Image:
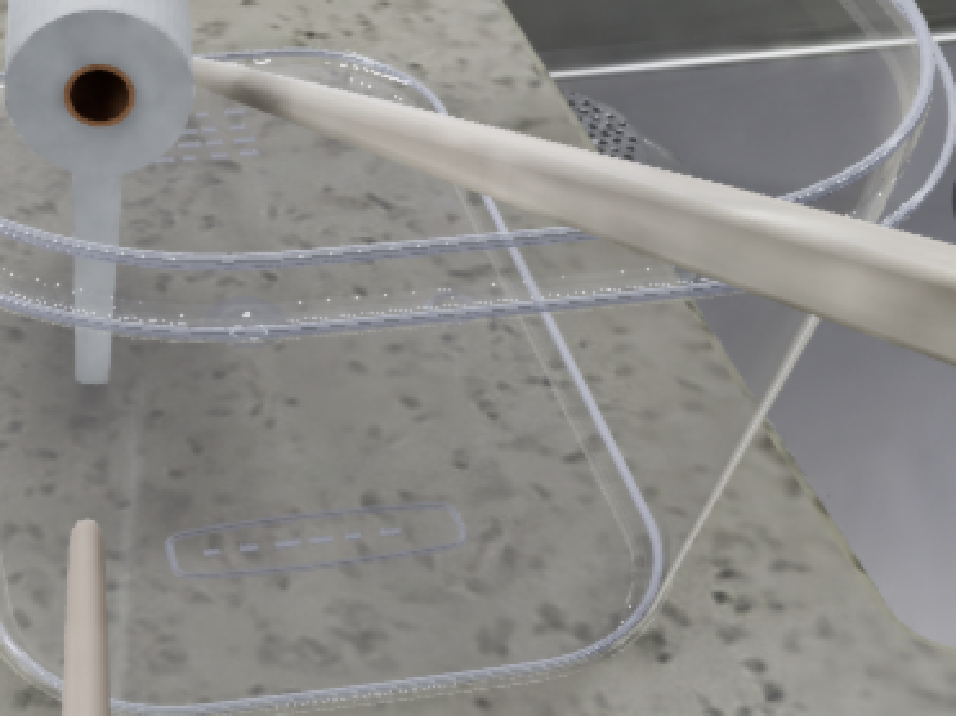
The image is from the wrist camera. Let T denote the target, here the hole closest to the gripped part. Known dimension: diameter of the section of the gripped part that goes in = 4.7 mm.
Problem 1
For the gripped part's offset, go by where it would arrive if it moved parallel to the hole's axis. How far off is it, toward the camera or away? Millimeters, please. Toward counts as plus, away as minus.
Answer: +2 mm

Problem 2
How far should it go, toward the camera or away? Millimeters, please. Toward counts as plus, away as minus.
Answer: -2 mm

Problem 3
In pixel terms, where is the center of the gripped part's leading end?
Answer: [87, 525]

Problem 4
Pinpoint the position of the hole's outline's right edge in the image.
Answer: [129, 96]

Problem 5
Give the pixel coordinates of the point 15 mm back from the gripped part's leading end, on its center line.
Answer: [86, 630]

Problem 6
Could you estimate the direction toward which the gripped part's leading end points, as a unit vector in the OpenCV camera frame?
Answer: [-0.04, -0.72, 0.69]

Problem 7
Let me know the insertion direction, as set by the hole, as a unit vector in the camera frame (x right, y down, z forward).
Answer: [-0.04, -0.73, 0.68]

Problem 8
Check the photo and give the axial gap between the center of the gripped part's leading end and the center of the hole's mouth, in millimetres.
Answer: 85

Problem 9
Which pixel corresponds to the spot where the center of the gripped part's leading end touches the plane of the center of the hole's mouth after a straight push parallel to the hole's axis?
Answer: [87, 80]

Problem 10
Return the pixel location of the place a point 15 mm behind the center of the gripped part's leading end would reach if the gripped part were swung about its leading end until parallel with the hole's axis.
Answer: [87, 632]
